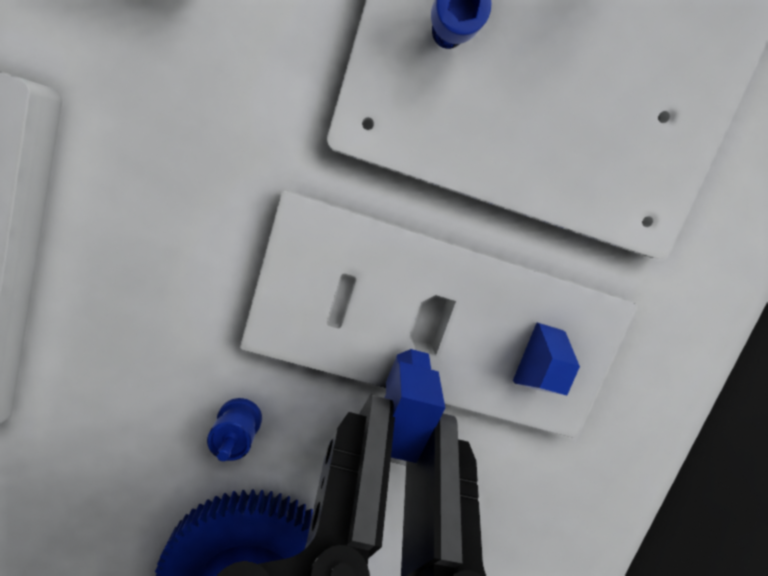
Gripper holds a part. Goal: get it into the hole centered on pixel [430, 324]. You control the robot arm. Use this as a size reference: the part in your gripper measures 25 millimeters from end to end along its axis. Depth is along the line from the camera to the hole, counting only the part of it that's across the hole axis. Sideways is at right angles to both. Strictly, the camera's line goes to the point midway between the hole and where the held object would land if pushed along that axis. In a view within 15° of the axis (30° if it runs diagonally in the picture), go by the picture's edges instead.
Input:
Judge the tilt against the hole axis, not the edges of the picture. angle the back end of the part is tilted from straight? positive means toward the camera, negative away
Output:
-11°
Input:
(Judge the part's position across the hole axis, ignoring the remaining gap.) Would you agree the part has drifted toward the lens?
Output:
No
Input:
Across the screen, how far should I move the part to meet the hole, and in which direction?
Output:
13 mm to the right
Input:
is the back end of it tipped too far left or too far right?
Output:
left
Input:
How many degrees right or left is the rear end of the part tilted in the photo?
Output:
8° left.
